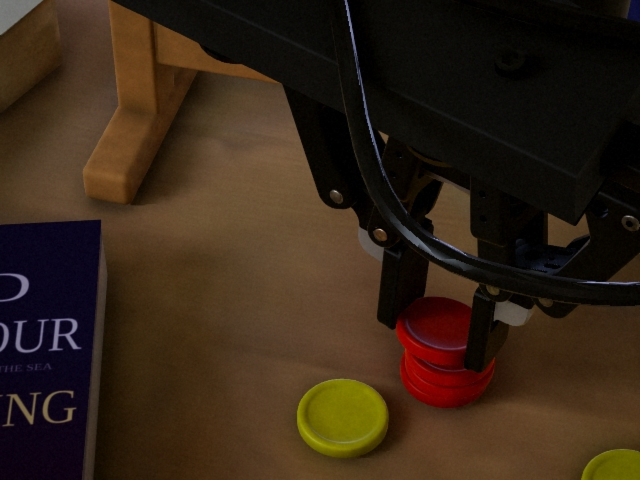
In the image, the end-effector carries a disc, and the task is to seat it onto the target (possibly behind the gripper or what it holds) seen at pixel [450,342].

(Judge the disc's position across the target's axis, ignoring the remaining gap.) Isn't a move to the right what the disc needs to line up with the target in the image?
Yes
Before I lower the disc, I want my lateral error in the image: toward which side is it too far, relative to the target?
The left.
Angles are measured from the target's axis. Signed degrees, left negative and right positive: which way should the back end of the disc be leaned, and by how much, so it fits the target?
-5°
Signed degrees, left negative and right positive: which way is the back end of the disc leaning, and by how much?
+5°
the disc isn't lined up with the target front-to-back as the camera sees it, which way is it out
forward, toward the camera
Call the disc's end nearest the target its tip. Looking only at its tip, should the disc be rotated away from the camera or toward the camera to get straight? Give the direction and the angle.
Away from the camera, 9°
